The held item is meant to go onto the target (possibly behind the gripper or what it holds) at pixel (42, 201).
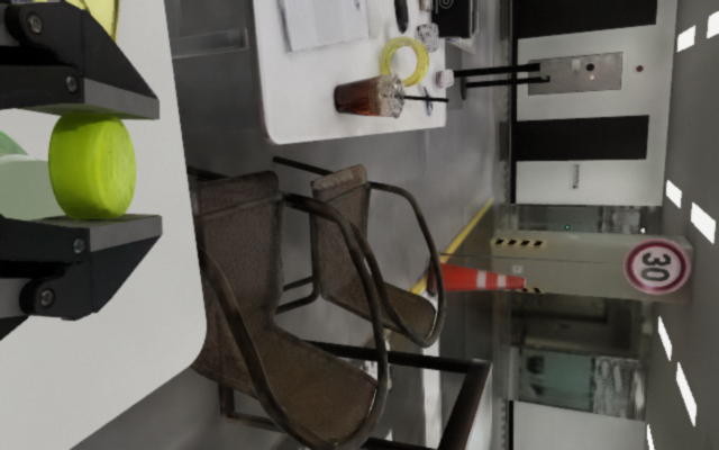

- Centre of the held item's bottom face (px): [77, 166]
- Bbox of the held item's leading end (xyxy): [48, 111, 100, 220]
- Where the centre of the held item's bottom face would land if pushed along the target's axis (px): [25, 167]
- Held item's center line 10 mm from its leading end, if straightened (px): [102, 166]
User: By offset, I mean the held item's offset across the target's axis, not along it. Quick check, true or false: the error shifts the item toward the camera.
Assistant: True
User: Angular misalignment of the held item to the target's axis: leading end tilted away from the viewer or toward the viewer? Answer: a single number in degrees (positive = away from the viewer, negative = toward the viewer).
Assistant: -26.9
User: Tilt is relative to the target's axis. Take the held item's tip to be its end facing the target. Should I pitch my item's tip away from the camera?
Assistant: Yes.
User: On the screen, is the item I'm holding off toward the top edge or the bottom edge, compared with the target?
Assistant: top
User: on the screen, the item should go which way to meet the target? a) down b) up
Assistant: a
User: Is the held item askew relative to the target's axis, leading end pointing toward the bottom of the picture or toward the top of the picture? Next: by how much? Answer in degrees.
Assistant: 0.0 degrees
